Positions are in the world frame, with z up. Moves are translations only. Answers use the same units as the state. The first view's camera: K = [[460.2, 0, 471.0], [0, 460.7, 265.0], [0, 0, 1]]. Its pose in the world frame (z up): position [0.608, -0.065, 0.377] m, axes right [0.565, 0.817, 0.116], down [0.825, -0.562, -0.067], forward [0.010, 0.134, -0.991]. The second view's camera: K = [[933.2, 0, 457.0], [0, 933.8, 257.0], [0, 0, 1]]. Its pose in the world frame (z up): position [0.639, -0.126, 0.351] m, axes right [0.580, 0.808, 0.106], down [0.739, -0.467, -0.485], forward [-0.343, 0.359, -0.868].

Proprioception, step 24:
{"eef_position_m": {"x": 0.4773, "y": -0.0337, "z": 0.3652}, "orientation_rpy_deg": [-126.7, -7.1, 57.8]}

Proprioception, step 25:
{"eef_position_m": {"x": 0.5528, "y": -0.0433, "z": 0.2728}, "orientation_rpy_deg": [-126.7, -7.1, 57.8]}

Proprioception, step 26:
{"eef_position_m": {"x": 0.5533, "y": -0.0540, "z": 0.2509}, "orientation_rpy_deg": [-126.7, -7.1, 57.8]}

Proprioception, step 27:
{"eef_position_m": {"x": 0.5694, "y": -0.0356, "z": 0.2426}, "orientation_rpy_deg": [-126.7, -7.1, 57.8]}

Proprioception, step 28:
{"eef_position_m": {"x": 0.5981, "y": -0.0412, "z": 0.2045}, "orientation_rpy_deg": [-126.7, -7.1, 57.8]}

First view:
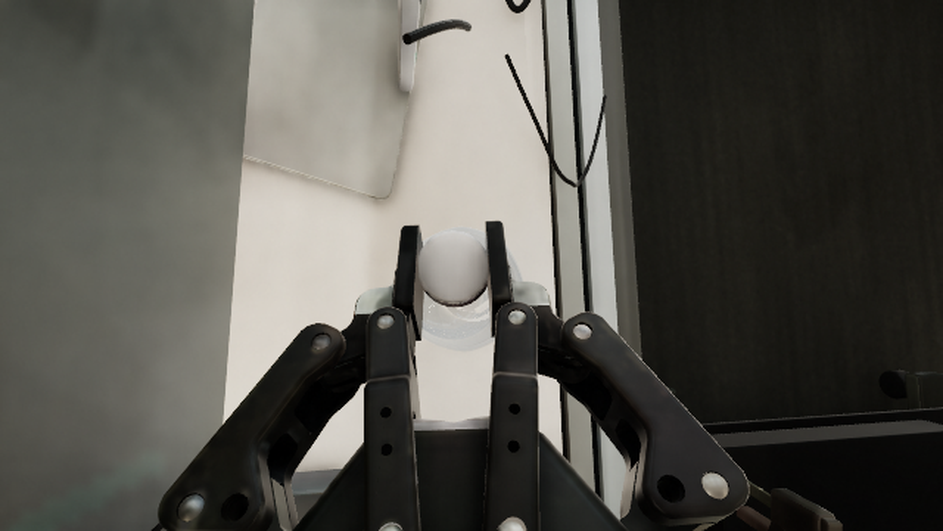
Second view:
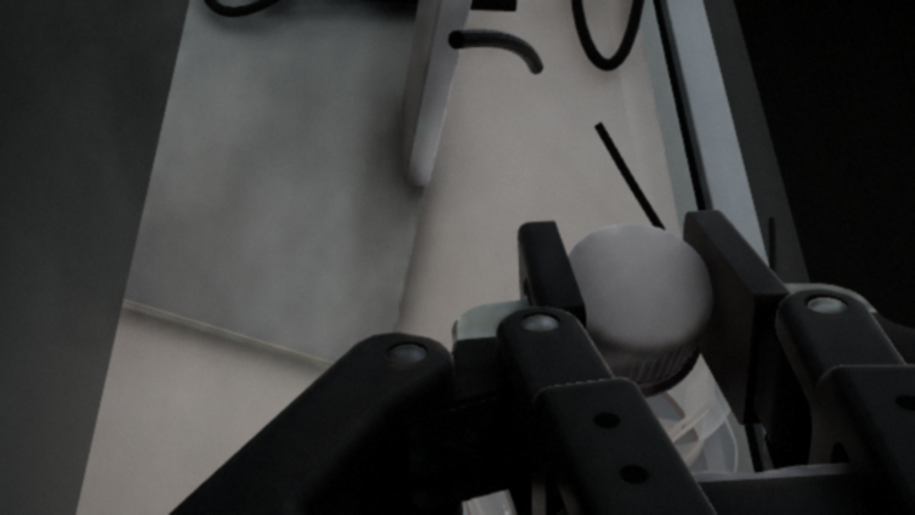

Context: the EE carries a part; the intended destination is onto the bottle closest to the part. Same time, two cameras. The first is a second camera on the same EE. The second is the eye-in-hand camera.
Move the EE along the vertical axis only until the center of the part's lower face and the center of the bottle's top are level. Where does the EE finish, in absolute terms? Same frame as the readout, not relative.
{"x": 0.5981, "y": -0.0412, "z": 0.1979}

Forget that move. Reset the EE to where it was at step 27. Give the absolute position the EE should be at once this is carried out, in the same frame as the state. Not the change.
{"x": 0.5694, "y": -0.0356, "z": 0.2426}
